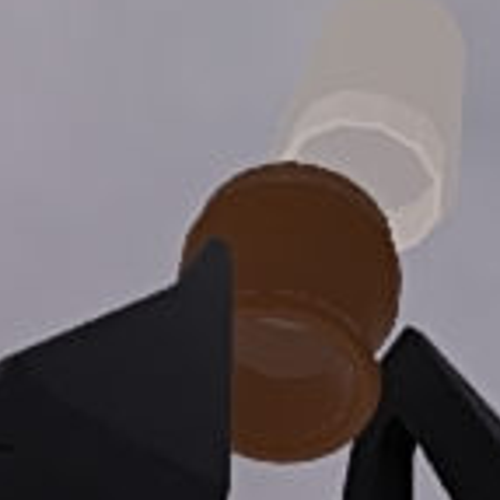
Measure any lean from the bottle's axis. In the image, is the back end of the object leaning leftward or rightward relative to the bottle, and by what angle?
Rightward, 6°

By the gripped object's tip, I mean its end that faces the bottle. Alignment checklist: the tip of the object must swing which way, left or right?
right

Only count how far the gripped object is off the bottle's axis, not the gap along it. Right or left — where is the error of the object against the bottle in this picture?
Left

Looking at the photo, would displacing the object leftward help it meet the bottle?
No

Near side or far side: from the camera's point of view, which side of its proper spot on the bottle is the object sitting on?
Far side

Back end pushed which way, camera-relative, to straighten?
Away from the camera.

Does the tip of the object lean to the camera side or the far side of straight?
It leans to the far side, by 5°.
